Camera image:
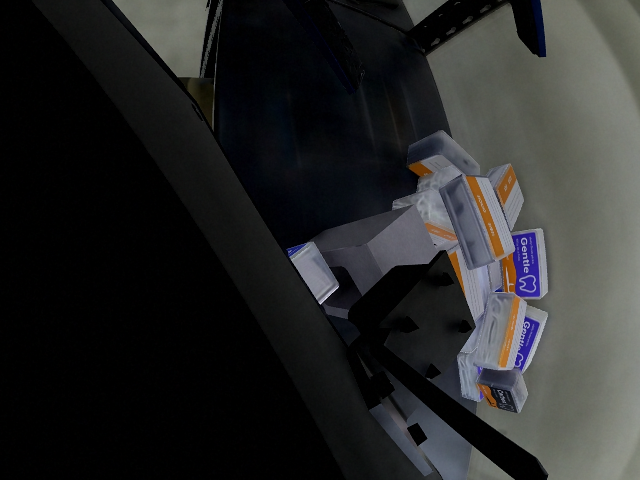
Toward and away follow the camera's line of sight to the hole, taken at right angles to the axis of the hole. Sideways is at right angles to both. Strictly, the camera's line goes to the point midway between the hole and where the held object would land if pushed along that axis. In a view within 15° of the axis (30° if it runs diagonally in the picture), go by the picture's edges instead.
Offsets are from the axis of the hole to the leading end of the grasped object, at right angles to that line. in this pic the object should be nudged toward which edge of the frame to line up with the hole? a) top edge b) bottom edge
b
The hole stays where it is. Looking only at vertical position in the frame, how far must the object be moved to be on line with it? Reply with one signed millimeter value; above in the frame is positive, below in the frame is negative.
-24.7 mm
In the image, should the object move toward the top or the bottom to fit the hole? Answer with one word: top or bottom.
bottom
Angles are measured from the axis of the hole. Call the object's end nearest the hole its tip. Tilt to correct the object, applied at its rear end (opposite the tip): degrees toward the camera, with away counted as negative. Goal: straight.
-5°
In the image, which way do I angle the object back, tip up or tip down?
Tip down
